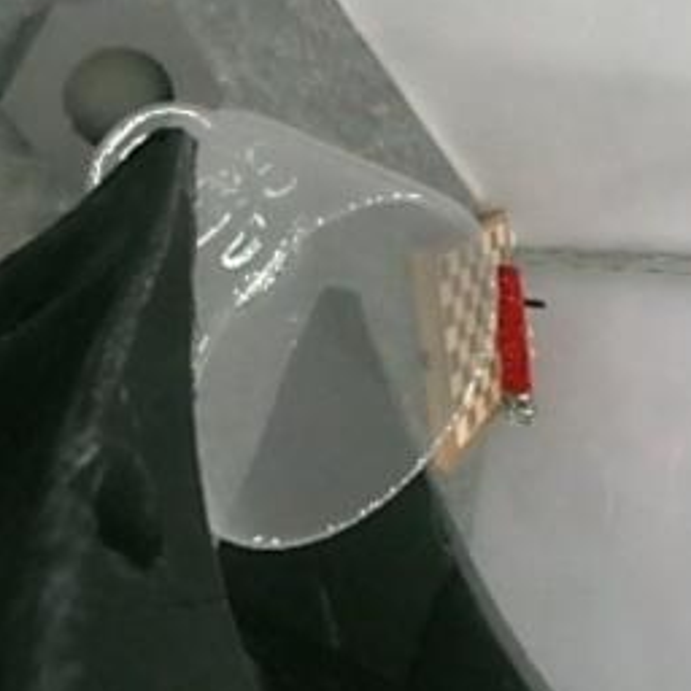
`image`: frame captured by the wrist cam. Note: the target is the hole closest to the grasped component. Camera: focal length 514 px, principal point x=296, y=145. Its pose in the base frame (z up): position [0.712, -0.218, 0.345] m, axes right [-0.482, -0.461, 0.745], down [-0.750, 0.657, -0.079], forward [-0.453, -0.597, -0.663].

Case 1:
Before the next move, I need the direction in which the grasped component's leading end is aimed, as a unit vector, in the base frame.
[0.05, -0.42, -0.90]
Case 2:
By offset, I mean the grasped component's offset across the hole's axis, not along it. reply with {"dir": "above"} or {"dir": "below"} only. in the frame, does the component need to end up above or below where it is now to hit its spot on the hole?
{"dir": "above"}
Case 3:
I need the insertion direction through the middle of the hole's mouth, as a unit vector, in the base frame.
[0.00, -0.51, -0.86]
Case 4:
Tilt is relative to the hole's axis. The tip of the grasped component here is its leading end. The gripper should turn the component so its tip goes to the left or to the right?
So the tip goes to the right.
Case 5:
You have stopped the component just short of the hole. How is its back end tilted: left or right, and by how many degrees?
Right, 6°
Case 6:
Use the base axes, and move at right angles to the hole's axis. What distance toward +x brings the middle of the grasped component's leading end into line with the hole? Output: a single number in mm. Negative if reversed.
+6.4
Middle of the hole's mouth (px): x=121, y=100
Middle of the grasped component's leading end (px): x=170, y=179
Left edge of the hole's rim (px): x=62, y=105
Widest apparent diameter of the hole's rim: 112 px
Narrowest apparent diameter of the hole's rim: 105 px
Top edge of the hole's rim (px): x=115, y=46
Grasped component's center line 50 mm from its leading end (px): x=224, y=233
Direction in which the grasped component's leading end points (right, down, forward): [-0.50, -0.24, 0.83]
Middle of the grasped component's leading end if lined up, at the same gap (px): x=159, y=166
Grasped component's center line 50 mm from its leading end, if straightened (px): x=206, y=238
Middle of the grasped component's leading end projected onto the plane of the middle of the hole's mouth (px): x=128, y=109
